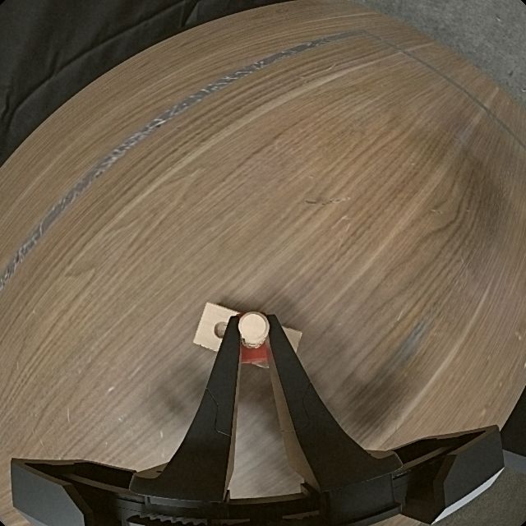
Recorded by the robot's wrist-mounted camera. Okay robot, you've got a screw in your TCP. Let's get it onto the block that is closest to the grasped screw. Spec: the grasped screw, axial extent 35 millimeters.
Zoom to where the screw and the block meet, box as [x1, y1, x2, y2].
[180, 250, 370, 440]
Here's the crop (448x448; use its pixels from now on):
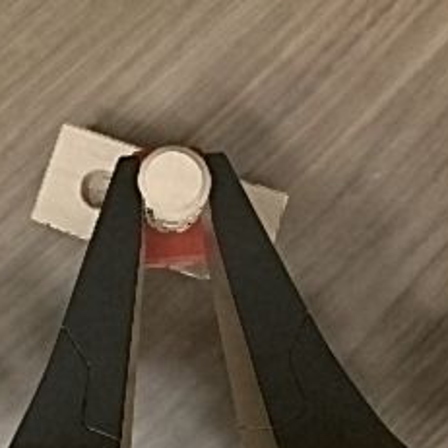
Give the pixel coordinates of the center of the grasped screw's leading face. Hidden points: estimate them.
[169, 213]
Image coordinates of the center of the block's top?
[156, 209]
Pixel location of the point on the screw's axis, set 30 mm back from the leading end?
[174, 184]
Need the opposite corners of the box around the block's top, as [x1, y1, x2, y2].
[28, 120, 289, 296]
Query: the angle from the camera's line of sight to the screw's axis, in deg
10 degrees
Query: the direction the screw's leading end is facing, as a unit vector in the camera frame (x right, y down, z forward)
[-0.07, 0.46, 0.88]
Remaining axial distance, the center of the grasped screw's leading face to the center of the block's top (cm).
Unclear when looking along the axis: about 0.90 to 2.50 cm. A look from the side would settle it.
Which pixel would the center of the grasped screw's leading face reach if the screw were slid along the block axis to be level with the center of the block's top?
[173, 213]
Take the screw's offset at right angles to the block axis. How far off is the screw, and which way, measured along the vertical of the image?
1.0 mm toward the bottom
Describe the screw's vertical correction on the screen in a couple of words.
Move it up
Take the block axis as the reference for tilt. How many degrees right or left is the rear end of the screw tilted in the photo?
6° right.
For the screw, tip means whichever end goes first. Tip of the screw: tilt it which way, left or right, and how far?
6° to the right
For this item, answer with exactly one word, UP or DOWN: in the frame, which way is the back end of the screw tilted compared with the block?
UP
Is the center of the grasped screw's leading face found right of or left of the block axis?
right
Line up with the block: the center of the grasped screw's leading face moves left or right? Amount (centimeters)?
left, 0.41 cm
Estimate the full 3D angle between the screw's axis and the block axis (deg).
12 degrees
